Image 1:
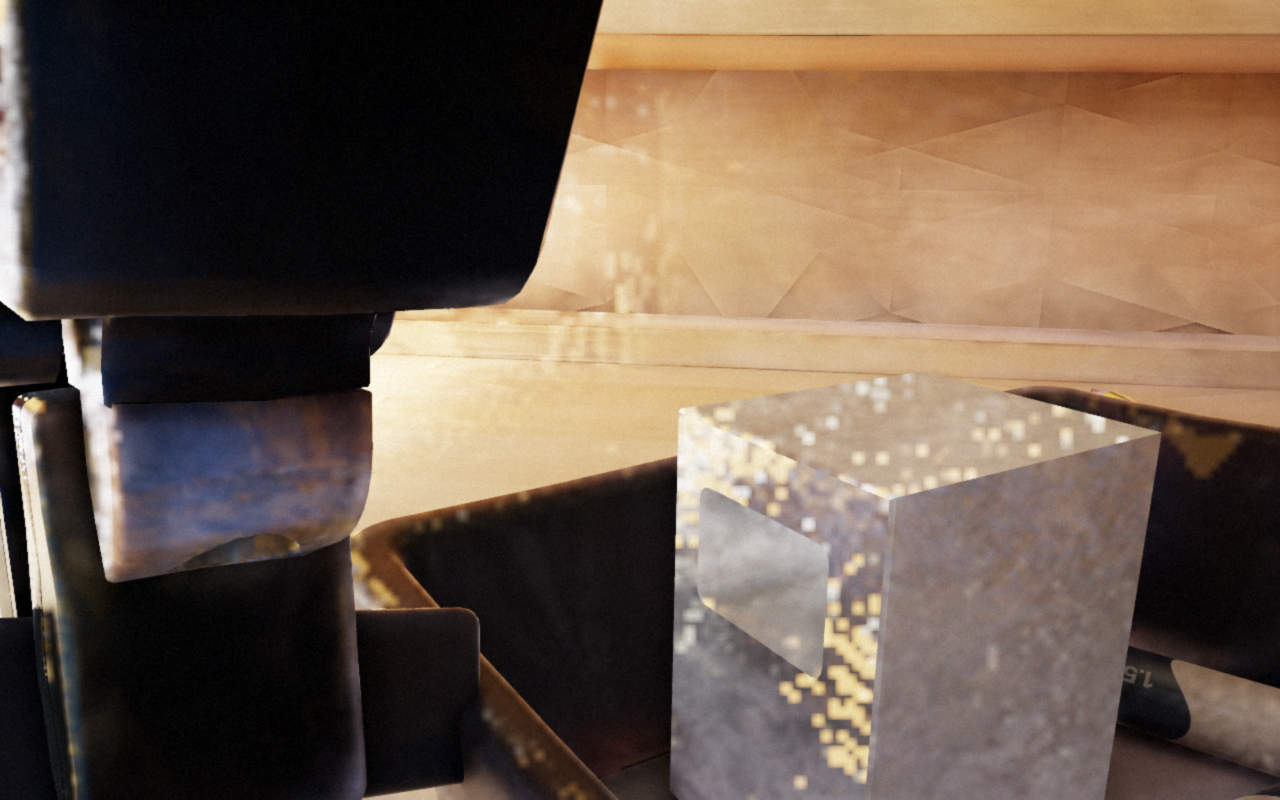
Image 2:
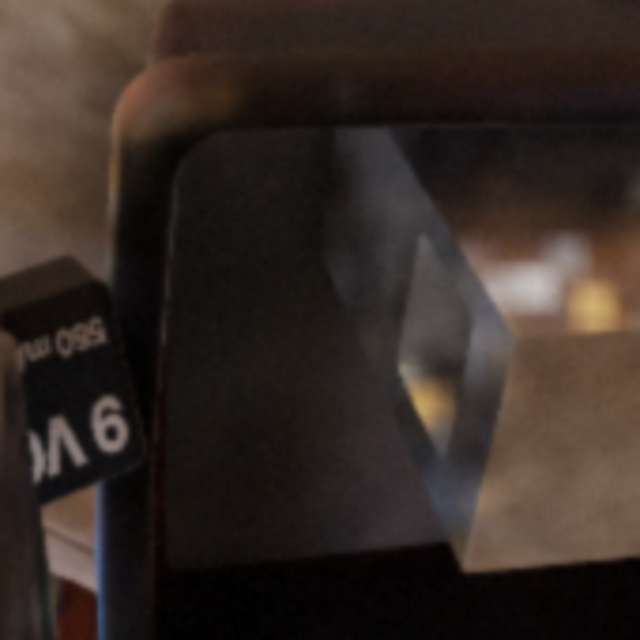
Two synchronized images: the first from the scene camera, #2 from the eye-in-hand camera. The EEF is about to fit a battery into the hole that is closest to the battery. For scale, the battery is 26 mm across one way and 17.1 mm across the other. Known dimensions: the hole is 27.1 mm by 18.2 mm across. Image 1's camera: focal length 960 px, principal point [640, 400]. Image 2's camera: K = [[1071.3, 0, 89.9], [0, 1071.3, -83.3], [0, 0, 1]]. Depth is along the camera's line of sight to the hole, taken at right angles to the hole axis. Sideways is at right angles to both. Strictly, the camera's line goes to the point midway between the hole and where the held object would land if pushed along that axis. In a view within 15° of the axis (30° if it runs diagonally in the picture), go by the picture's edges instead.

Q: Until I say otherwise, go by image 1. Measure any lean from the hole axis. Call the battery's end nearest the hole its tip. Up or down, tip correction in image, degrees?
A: Up 10.2°
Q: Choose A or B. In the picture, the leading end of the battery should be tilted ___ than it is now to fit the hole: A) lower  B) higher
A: B
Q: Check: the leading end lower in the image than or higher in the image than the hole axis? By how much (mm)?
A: lower, 2.2 mm
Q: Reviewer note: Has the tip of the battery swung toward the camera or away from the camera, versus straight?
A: The tip has swung 13.1° away from the camera.
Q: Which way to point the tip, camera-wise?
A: Toward the camera.
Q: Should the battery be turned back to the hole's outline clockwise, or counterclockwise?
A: clockwise
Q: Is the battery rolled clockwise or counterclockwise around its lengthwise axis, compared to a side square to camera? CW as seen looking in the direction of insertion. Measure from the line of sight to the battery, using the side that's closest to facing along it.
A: clockwise
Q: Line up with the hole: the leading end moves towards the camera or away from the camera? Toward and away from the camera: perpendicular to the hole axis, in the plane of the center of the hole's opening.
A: towards
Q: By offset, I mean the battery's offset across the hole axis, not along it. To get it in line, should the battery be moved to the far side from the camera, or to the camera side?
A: To the camera side, 1.6 mm.
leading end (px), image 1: [425, 689]
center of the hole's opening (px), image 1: [756, 576]
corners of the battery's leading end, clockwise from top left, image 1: [375, 615], [486, 607], [487, 781], [371, 760]
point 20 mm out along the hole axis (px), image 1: [628, 611]
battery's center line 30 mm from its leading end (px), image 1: [125, 714]
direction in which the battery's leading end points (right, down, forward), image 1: [0.76, 0.12, 0.64]
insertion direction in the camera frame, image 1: [0.85, -0.12, 0.51]
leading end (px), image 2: [112, 351]
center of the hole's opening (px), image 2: [432, 344]
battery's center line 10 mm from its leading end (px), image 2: [45, 376]
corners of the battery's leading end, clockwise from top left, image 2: [74, 248], [111, 280], [153, 465], [112, 415]
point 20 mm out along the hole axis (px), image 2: [297, 354]
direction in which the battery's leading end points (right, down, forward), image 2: [0.93, -0.22, 0.31]
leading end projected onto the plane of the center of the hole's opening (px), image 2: [424, 329]
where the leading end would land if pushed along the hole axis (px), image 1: [754, 594]
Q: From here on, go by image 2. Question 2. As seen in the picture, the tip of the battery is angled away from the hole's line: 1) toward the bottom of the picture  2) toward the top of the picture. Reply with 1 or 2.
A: 2
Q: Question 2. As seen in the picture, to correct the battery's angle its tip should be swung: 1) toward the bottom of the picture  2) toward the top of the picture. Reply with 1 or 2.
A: 1
